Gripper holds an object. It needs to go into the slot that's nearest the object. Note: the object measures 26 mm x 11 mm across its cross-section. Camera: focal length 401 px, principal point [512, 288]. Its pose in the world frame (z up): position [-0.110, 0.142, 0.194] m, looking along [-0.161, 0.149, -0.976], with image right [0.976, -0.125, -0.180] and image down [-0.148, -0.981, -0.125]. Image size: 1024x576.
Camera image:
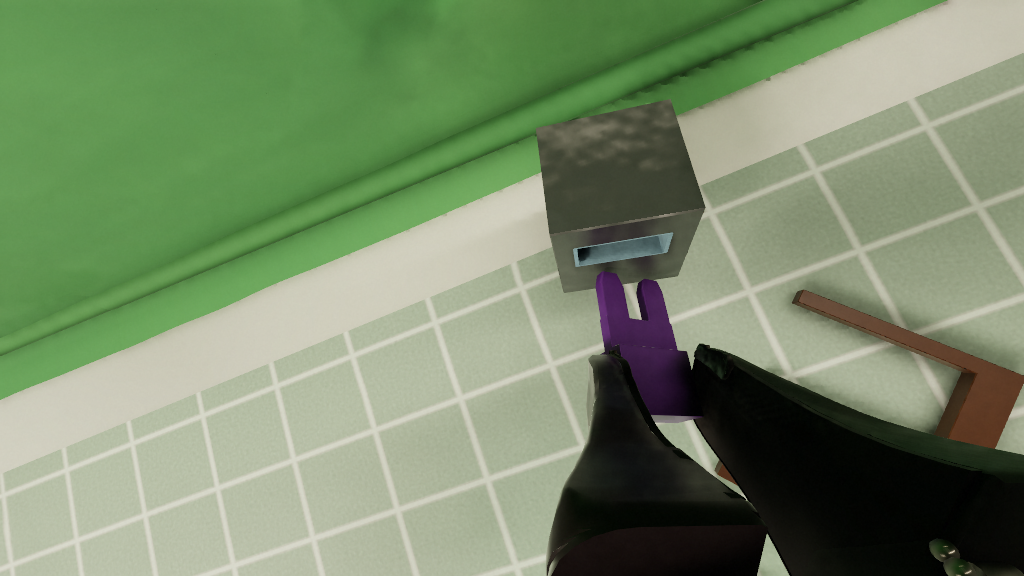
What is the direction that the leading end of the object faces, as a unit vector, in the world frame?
[0.01, 0.94, -0.33]
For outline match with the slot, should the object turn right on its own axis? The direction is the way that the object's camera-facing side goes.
No
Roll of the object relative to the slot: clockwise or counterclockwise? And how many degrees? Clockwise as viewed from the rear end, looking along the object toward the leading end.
Clockwise, 35°
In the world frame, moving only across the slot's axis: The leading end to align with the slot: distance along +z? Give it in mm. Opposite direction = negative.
15.9
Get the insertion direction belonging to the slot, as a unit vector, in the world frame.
[0.00, 0.96, -0.27]
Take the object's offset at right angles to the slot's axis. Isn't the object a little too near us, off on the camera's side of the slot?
No
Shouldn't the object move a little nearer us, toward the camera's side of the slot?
Yes
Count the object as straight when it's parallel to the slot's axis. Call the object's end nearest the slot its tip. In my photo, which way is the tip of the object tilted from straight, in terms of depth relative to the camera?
Away from the camera
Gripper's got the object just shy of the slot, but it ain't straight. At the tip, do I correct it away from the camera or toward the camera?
Toward
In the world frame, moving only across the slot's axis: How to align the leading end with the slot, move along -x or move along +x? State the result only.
-x
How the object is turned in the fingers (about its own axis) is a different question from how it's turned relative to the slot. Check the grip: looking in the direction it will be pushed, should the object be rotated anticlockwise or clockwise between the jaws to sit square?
It should be rotated anticlockwise between the jaws.
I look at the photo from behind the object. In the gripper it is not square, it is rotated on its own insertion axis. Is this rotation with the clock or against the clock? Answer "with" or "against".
with
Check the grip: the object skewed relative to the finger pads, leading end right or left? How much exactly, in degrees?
0°
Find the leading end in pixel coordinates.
[627, 277]
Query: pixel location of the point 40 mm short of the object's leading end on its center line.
[651, 394]
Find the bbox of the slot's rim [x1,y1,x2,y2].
[577, 233, 668, 265]
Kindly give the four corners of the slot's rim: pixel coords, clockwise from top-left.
[577, 248], [668, 233], [663, 252], [579, 265]
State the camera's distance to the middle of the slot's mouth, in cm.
12.9 cm
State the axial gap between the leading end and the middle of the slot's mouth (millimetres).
2.1 mm
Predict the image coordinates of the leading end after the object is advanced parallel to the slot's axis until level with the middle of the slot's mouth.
[626, 272]
